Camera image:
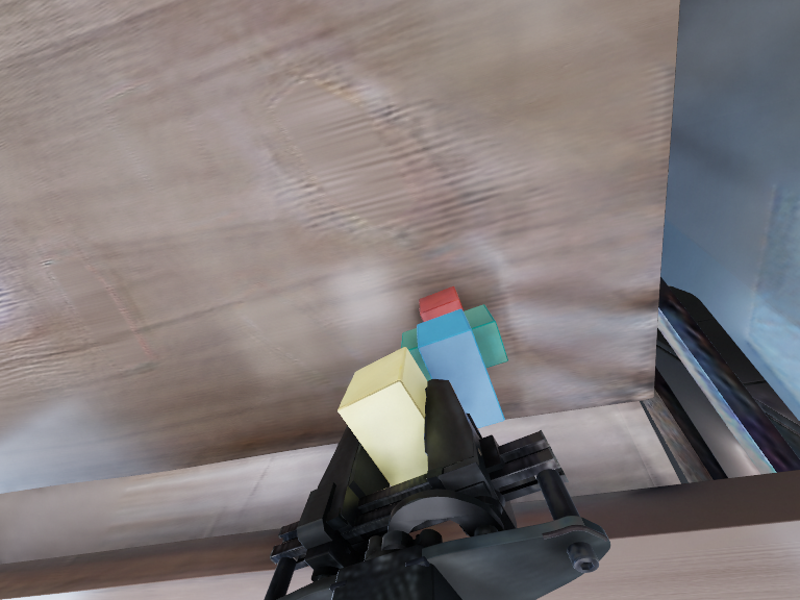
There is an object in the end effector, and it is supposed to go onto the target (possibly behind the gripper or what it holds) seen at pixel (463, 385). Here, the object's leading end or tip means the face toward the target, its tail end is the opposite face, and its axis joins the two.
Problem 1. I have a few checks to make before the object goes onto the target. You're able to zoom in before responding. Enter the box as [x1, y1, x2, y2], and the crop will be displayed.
[250, 240, 540, 530]
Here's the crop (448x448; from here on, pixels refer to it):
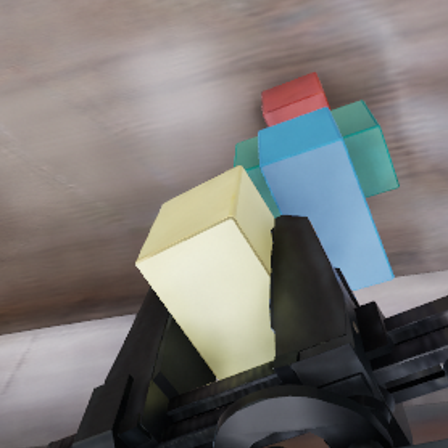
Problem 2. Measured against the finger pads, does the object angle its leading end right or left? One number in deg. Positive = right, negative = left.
-1
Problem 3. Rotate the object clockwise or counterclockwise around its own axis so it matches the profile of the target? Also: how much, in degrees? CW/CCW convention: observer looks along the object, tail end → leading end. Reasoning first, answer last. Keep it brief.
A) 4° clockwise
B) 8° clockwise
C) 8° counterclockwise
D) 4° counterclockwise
Across its leading end, its midline runs from (212, 279) to (291, 244)
Matched to the target, that would run from (209, 274) to (294, 249)
So it's rolled about 8° counterclockwise
Answer: B
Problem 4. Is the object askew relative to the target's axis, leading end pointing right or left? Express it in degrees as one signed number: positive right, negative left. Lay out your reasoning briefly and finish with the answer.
Leading end at (251, 262)
20 mm back along its center line: (247, 309)
If it were straight, that would be at (250, 314)
The difference has a component of 2.1 px left
At about 3.72 px/mm, that's 2.1 / 3.72 = 0.6 mm
Its tail end leans asin(0.6 / 20) = 2° that way, so its leading end points right
Answer: 2
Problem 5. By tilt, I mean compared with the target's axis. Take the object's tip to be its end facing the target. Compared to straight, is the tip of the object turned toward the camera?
No
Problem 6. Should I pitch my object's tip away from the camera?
No.
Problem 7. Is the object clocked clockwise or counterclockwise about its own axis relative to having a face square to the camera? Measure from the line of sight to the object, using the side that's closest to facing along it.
Counterclockwise
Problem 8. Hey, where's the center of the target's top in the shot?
(330, 225)
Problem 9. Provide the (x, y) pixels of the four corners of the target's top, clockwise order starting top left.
(257, 165), (343, 136), (396, 280), (318, 302)
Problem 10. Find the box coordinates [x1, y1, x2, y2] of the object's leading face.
[160, 162, 337, 349]
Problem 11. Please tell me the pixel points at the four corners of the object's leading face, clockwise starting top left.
(160, 203), (241, 162), (337, 319), (260, 349)
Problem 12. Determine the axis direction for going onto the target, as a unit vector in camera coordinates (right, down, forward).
[0.05, -0.34, 0.94]
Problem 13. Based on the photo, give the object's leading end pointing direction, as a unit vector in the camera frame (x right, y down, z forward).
[0.08, -0.27, 0.96]
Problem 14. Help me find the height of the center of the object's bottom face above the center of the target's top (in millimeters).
16.2
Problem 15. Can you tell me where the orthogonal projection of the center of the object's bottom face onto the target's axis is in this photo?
(338, 258)
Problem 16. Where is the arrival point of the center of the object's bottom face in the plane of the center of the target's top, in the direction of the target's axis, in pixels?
(251, 229)
